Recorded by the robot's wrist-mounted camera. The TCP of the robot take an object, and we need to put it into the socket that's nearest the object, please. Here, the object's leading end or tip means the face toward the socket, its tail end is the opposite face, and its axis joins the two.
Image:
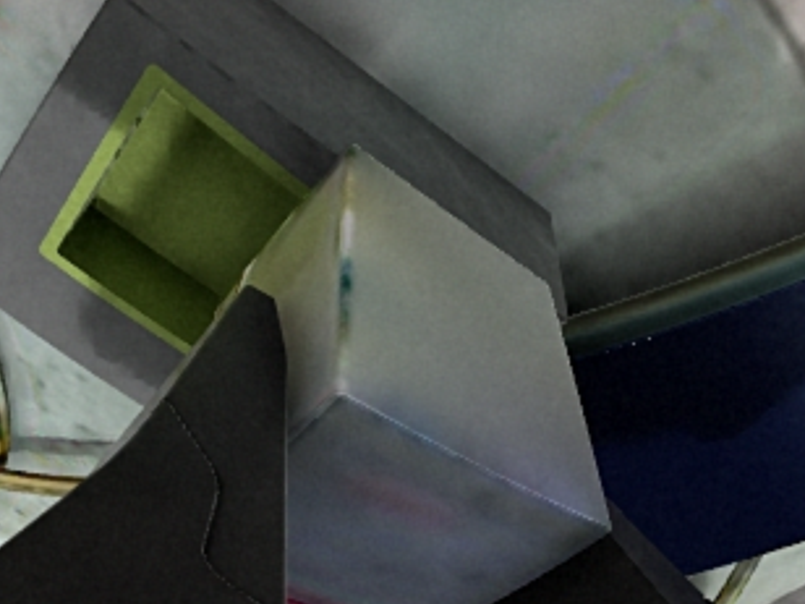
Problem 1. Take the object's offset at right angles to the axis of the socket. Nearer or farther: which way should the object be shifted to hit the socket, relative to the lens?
Farther
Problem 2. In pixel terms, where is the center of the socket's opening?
[209, 254]
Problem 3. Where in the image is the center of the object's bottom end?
[384, 293]
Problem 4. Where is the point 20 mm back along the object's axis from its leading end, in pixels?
[385, 396]
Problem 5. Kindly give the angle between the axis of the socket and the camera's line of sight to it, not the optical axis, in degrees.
41
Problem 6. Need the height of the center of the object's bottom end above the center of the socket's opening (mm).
7
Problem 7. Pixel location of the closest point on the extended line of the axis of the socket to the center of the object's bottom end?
[196, 284]
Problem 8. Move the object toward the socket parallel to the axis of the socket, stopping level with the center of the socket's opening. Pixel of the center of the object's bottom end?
[388, 262]
